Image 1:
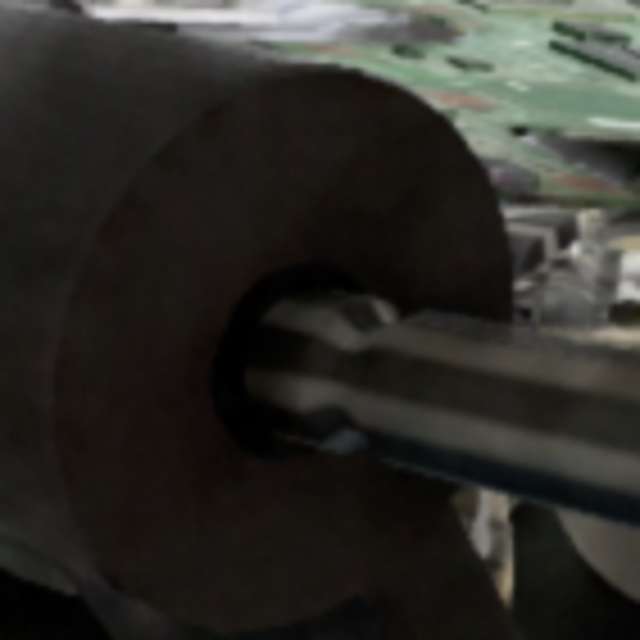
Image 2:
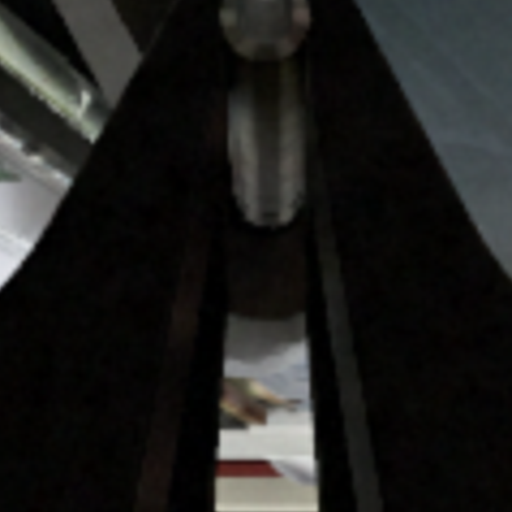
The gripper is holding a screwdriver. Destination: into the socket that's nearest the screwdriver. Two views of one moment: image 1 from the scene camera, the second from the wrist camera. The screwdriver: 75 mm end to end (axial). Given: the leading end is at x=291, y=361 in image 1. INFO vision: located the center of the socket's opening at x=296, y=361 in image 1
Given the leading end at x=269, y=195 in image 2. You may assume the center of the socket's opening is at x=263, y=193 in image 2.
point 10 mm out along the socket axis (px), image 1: x=423, y=410
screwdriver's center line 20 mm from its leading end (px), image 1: x=593, y=428
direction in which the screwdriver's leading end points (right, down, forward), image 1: [-0.55, -0.22, 0.81]
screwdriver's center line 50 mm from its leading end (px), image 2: x=265, y=65
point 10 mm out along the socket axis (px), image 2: x=269, y=169
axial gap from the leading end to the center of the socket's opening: 0.04 cm
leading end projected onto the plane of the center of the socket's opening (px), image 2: x=269, y=196
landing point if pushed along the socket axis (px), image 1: x=286, y=359
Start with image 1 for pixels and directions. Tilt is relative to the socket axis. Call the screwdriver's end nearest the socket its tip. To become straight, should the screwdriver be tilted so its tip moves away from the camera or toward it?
It should be tilted so its tip moves away from the camera.
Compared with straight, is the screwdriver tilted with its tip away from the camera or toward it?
It's tilted with its tip toward the camera.
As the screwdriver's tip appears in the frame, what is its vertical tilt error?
Tip tilted down
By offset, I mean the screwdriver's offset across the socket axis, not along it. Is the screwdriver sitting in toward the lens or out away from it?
in
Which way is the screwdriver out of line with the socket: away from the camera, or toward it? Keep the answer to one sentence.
It is out of line toward the camera.
